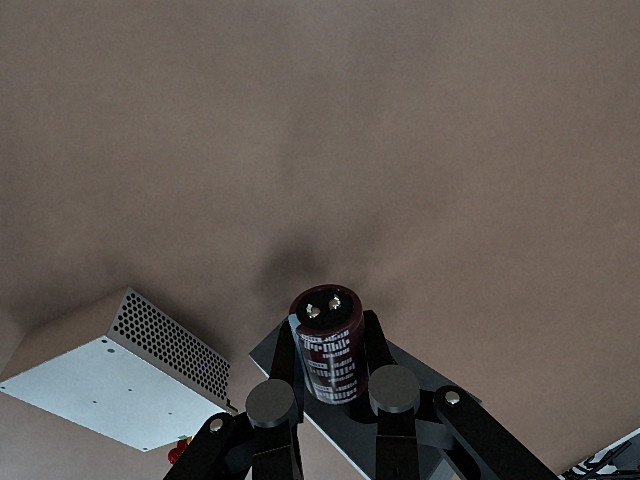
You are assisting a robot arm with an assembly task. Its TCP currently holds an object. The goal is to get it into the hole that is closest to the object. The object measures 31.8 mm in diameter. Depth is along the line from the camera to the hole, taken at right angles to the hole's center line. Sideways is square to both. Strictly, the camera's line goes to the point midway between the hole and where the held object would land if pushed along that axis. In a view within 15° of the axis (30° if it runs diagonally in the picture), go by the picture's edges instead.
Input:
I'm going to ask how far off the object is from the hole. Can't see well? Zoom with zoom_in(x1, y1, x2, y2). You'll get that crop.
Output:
zoom_in(210, 250, 440, 480)
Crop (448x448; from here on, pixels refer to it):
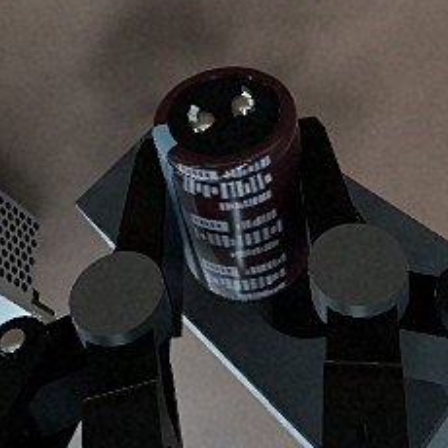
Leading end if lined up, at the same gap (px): (291, 230)
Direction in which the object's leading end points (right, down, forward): [0.15, 0.82, 0.55]
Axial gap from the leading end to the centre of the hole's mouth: 20.7 mm
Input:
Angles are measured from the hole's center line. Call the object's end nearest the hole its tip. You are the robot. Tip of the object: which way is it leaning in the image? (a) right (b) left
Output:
b
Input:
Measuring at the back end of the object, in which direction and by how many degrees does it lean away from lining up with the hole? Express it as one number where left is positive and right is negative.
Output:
-12°
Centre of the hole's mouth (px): (310, 268)
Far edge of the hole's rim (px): (280, 216)
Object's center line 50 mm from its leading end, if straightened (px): (180, 129)
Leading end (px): (248, 244)
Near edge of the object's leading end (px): (275, 295)
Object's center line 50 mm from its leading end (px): (220, 98)
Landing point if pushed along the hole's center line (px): (270, 281)
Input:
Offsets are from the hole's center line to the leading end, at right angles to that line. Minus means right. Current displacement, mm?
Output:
11.2 mm
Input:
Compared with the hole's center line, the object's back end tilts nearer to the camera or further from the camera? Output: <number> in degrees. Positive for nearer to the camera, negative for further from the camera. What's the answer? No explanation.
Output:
-3
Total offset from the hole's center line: 11.5 mm
